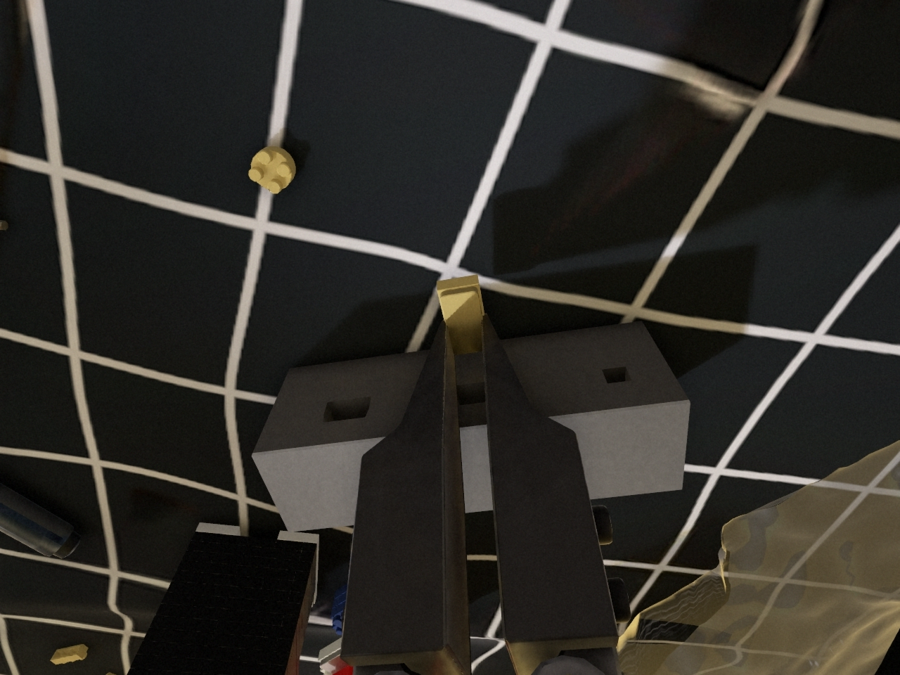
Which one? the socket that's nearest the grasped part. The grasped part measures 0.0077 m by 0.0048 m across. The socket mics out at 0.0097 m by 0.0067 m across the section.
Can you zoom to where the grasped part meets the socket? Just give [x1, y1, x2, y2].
[360, 180, 590, 410]
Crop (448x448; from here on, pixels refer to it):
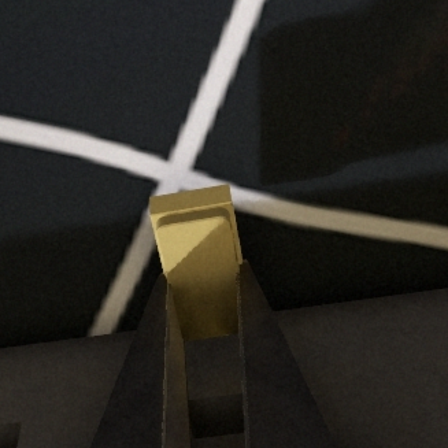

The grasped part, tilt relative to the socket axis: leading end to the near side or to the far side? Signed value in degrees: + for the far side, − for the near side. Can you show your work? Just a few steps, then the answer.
If it were straight, the grasped part would be seen about 57° from end-on
It's seen about 48° from end-on
Its tail end leans 57 - 48 = 9° to the near side, so its leading end points to the far side
=> 9

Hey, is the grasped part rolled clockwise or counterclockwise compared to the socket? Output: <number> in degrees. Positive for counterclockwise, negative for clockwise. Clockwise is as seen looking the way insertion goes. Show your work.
Across its leading end, its midline runs from [178, 330] to [252, 319]
Matched to the socket, that would run from [178, 330] to [252, 319]
So it's rolled about 0°
=> 0

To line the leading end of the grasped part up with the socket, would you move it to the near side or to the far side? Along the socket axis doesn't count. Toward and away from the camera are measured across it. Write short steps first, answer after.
Leading end at [215, 324], socket at [231, 413]
Gap along the axis ≈ 9.3 mm
Pushed straight in, it lands at [227, 395]
Its miss has a component of 18.4 px to the far side
Scale that way ≈ 5.71 px/mm
Offset = 18.4 / 5.71 = 3.2 mm
=> near side

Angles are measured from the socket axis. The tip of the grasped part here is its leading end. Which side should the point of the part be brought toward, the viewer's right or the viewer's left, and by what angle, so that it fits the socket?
The viewer's left, 2°

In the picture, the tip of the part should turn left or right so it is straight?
left

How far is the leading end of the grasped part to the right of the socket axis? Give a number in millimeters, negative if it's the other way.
-0.1
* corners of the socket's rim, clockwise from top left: [185, 400], [274, 388], [279, 428], [186, 440]
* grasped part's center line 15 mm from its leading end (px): [191, 208]
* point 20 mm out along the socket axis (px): [203, 249]
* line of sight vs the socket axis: 52 degrees
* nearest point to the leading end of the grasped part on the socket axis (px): [219, 341]
